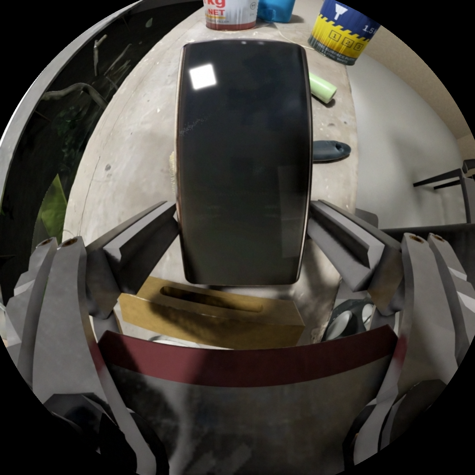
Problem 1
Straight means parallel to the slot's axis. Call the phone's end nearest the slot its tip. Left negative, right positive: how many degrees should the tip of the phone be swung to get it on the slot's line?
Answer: -9°
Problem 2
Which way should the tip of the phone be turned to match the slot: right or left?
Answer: Left
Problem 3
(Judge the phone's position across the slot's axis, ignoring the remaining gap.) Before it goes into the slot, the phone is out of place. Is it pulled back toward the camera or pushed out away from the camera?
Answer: Pulled back
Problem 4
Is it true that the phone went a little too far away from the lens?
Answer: No
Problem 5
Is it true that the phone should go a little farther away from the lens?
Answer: Yes
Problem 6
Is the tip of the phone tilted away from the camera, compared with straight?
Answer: Yes
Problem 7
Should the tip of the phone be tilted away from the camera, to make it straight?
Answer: No
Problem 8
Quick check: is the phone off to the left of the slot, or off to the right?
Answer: It's off to the right.
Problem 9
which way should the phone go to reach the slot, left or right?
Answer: left
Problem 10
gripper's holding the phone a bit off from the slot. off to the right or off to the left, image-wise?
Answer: to the right
